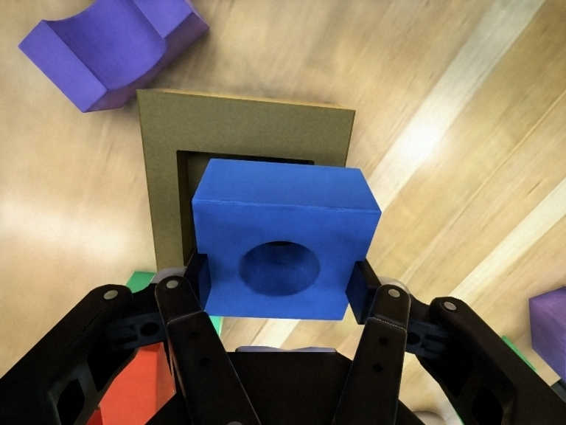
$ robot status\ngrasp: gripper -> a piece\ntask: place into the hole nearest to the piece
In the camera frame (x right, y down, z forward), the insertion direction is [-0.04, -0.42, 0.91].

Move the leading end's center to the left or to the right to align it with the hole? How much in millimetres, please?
21 mm left

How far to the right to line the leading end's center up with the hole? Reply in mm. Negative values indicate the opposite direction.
-21

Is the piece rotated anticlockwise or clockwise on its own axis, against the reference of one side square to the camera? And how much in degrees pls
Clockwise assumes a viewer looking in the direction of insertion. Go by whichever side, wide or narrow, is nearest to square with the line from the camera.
6° clockwise

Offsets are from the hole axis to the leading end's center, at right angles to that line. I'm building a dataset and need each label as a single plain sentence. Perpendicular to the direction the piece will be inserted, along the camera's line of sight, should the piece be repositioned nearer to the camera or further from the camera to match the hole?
It should be repositioned further from the camera.

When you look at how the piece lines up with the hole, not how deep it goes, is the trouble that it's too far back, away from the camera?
No

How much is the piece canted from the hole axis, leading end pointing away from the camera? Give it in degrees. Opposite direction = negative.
-12

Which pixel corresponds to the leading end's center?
(280, 222)

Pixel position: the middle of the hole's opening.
(244, 217)

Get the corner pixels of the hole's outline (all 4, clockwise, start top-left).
(175, 149), (314, 160), (299, 272), (183, 266)

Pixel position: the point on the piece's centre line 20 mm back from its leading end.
(281, 246)

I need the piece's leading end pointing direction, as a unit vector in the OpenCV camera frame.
[-0.02, -0.60, 0.80]

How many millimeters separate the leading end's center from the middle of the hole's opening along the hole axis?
9 mm

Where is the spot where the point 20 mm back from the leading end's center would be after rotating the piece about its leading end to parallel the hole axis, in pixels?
(281, 239)

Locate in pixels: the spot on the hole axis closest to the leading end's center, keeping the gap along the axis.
(243, 224)

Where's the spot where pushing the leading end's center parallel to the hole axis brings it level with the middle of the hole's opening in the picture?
(279, 215)
